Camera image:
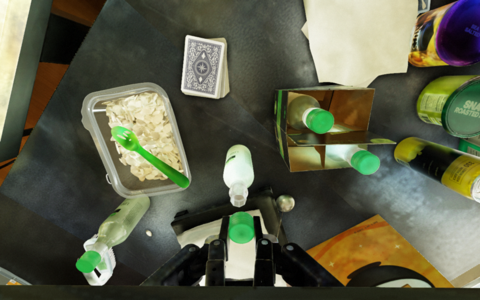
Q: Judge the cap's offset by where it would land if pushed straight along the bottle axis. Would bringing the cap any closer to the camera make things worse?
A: Yes
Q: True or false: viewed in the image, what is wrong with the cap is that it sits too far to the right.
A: True
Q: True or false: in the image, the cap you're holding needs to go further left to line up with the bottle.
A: True
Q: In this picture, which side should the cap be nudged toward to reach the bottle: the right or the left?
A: It should be nudged toward the left.
